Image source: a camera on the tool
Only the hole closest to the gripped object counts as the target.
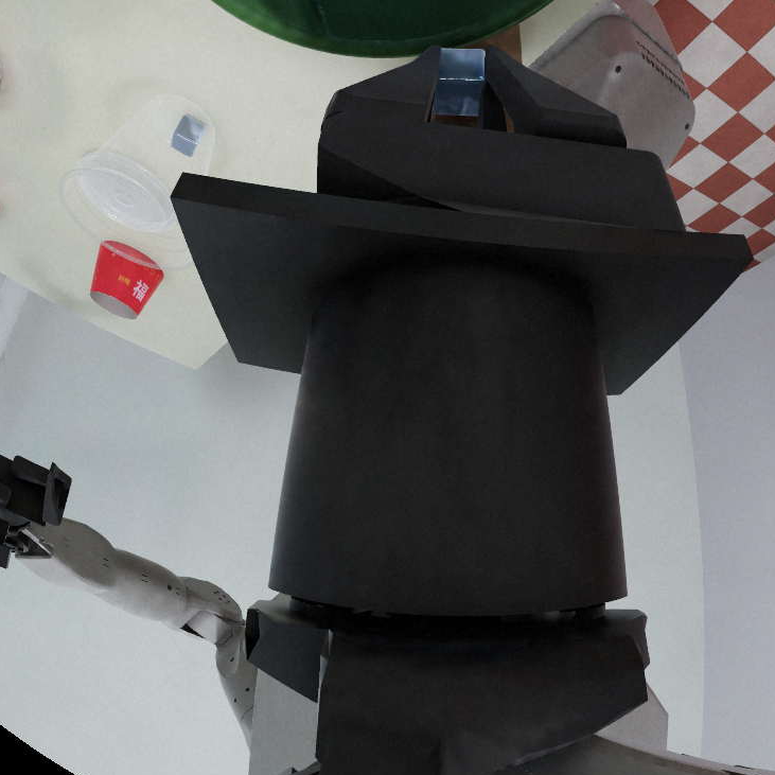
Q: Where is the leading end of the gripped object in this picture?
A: (459, 99)
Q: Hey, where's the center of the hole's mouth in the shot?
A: (459, 103)
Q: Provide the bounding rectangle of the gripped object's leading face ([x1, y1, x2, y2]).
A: [432, 82, 485, 118]
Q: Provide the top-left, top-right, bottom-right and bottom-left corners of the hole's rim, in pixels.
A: (435, 85), (486, 88), (485, 122), (430, 119)
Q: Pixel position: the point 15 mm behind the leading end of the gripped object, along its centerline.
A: (459, 69)
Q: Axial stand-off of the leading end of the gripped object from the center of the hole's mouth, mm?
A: 2.0 mm
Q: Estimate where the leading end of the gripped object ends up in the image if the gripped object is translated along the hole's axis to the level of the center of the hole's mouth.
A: (459, 103)
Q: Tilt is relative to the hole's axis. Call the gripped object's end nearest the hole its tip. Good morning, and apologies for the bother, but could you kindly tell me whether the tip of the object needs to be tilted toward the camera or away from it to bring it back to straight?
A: Toward
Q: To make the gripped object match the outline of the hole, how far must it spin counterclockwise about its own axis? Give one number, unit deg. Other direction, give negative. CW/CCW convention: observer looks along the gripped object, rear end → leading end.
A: -1
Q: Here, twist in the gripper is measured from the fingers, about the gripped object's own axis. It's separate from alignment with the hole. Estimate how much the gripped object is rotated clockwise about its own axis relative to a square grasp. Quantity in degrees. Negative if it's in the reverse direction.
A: 0
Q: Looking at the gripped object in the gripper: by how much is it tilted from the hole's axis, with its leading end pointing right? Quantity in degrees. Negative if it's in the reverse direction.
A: +2
